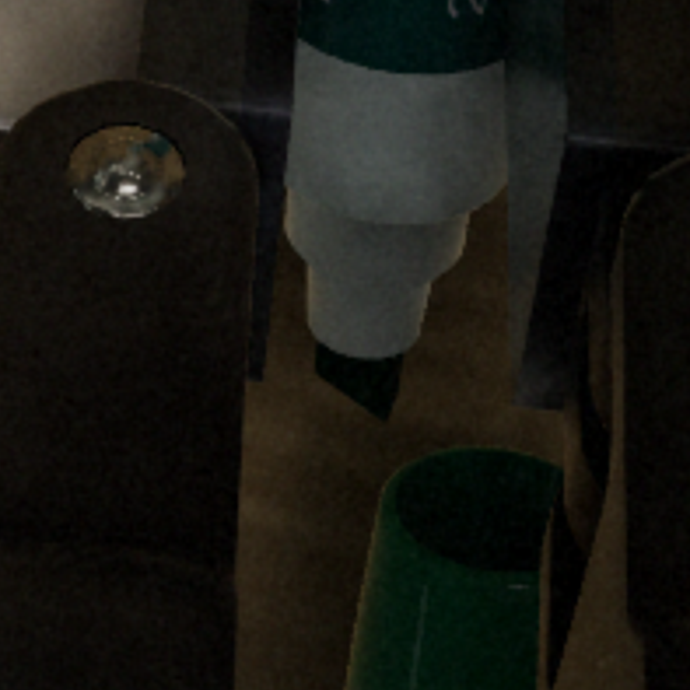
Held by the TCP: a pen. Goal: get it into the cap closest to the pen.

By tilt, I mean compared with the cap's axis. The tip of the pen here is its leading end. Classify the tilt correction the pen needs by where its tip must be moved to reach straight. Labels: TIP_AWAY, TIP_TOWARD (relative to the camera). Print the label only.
TIP_TOWARD

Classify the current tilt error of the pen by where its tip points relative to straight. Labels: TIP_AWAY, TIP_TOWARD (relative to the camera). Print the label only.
TIP_AWAY

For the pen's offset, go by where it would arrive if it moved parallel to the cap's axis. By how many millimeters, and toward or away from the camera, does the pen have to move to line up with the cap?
4.9 mm away from the camera.

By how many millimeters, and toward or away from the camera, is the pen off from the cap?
4.9 mm toward the camera.

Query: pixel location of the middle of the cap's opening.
(497, 509)

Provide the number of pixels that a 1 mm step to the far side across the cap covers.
8.8

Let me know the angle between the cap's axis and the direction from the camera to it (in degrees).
57

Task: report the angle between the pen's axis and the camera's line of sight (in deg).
50

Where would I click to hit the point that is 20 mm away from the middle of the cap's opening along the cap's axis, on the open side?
(524, 235)

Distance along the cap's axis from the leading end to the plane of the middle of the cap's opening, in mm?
9.9 mm

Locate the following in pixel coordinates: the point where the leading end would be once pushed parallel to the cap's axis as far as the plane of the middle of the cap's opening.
(358, 537)
